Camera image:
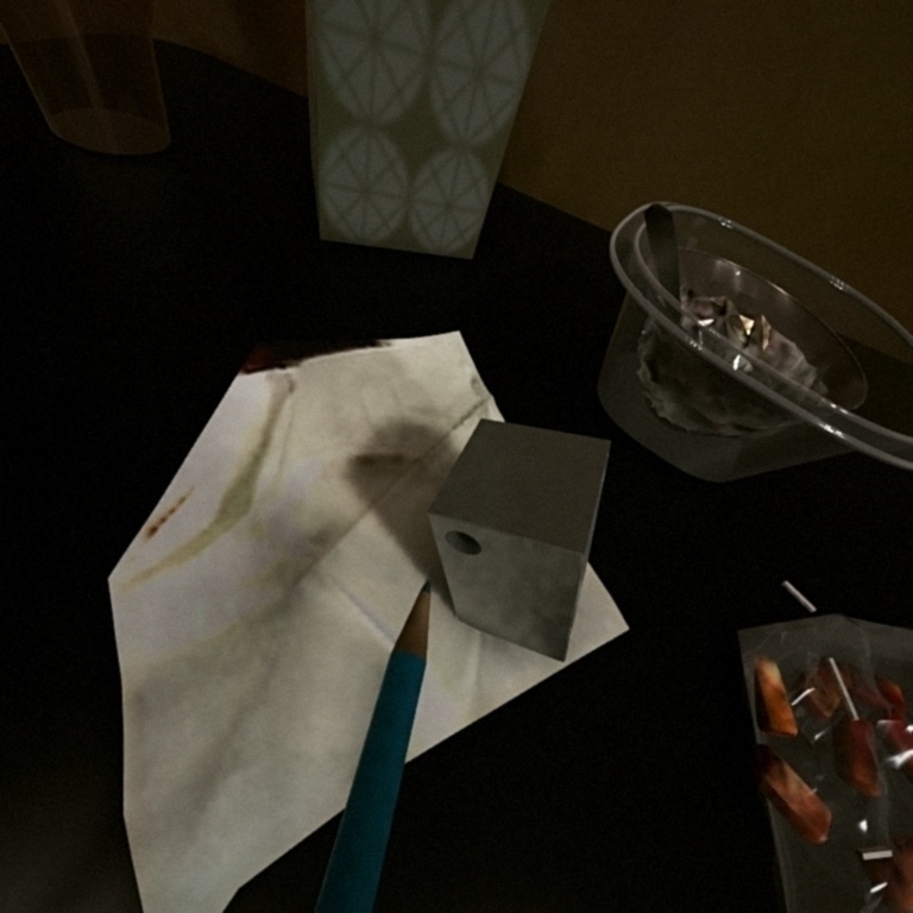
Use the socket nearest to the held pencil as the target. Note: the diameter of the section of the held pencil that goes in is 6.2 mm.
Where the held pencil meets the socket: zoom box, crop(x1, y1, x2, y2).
crop(290, 430, 540, 680)
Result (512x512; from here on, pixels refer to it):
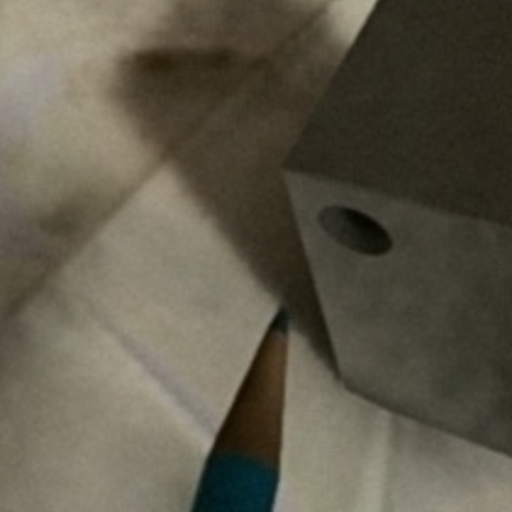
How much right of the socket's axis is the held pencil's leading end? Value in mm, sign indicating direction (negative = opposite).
-3.9
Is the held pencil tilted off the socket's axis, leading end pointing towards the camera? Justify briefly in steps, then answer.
If it were straight, the held pencil would be seen about 67° from end-on
It's seen about 57° from end-on
Its rear end leans 67 - 57 = 10° towards the camera, so its leading end points away from the camera
Answer: no
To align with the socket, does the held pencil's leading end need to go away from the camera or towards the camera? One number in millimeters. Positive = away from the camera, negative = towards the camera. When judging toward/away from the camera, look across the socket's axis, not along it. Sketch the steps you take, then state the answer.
Leading end at (288, 289), socket at (354, 231)
Gap along the axis ≈ 11.4 mm
Pushed straight in, it lands at (330, 207)
Its miss has a component of 10.4 px towards the camera
Scale that way ≈ 3.99 px/mm
Offset = 10.4 / 3.99 = 2.6 mm
Answer: 2.6
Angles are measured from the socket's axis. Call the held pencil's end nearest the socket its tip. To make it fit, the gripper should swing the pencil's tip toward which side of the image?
Right
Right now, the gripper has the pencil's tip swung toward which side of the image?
Left
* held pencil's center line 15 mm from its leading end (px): (255, 420)
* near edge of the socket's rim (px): (364, 213)
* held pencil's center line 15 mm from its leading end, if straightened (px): (223, 418)
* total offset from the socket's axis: 4.7 mm
